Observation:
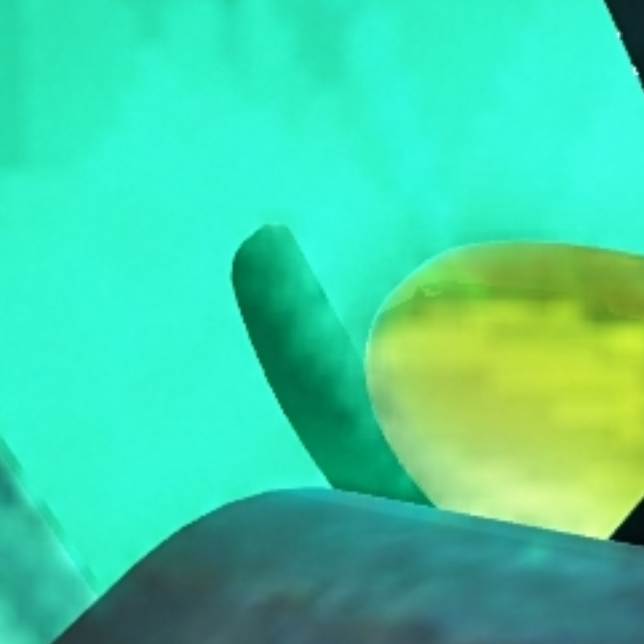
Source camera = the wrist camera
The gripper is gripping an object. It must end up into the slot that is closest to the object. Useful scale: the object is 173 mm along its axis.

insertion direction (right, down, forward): [-0.65, -0.09, 0.75]
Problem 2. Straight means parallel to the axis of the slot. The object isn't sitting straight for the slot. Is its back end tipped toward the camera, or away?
Toward
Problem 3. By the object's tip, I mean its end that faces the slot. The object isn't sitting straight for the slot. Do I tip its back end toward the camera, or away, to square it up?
Away
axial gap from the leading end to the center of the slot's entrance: 14 mm
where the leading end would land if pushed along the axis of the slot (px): [266, 392]
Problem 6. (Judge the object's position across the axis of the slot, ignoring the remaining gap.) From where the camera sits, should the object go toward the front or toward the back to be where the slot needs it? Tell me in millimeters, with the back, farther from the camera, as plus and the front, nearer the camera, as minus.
+5 mm
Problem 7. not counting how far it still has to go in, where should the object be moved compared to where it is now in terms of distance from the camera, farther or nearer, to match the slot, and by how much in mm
farther, 5 mm
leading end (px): [414, 420]
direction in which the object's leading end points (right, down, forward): [-0.62, -0.07, 0.78]
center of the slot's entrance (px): [332, 401]
